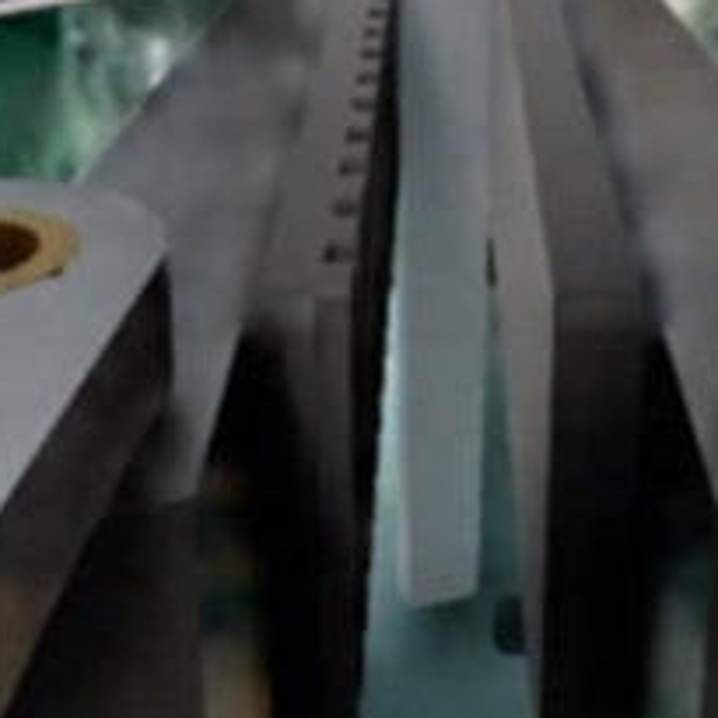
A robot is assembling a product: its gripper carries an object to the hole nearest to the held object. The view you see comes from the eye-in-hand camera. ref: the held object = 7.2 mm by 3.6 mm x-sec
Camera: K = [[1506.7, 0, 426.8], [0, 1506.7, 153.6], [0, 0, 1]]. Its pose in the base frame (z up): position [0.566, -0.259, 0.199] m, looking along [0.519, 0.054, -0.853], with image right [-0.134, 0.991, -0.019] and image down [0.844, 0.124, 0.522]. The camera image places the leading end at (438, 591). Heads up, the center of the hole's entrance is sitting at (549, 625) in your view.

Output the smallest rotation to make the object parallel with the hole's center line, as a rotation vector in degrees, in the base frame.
[0, -1, 0]
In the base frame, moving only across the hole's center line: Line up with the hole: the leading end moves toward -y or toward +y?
+y
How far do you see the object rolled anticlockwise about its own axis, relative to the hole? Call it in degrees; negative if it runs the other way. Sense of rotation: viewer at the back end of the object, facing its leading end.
17
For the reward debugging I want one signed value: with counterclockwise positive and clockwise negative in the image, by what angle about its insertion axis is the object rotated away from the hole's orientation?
17°
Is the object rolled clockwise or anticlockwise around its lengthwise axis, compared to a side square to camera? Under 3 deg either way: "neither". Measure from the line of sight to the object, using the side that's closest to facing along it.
anticlockwise
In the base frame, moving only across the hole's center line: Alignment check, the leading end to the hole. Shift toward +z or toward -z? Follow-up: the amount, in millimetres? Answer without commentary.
0.9 mm +z
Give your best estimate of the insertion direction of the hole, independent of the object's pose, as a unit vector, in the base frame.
[0.99, 0.12, 0.00]
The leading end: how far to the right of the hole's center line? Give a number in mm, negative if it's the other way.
-10.7
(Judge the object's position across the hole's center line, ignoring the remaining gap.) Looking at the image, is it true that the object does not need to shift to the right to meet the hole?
No
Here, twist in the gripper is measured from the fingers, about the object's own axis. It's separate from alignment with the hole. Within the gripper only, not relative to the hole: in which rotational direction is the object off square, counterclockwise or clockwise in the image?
Counterclockwise
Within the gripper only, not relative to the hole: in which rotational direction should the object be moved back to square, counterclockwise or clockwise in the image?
Clockwise
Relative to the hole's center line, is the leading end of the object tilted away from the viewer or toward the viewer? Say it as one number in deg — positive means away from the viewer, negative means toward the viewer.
1
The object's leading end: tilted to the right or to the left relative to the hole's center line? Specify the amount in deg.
0 deg
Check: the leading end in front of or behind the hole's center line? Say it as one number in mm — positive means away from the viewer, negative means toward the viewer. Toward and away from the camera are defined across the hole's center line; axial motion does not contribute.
0.4
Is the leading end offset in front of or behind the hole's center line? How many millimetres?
0.4 mm behind
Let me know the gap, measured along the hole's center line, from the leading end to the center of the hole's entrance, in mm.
3.3
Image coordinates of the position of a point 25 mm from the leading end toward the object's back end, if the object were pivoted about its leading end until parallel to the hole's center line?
(441, 386)
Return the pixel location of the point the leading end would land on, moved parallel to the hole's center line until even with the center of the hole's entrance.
(437, 615)
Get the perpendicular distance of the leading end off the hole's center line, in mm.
10.7
